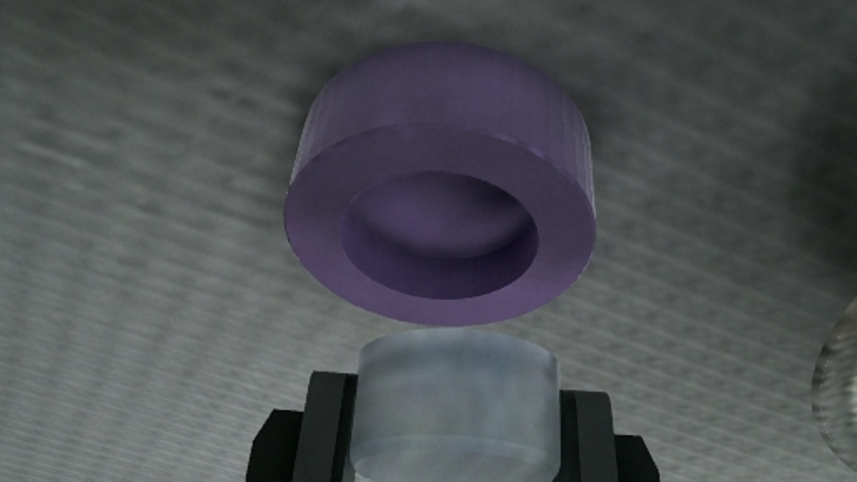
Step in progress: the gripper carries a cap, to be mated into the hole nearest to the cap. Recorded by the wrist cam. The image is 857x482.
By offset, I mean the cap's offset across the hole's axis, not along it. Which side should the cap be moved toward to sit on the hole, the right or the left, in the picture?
left

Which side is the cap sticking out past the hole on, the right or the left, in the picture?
right

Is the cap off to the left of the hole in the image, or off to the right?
It's off to the right.

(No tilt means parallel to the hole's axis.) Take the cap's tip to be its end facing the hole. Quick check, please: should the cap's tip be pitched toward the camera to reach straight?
No

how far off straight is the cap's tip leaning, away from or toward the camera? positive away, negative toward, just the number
-11°

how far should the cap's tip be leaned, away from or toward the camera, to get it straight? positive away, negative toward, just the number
+11°
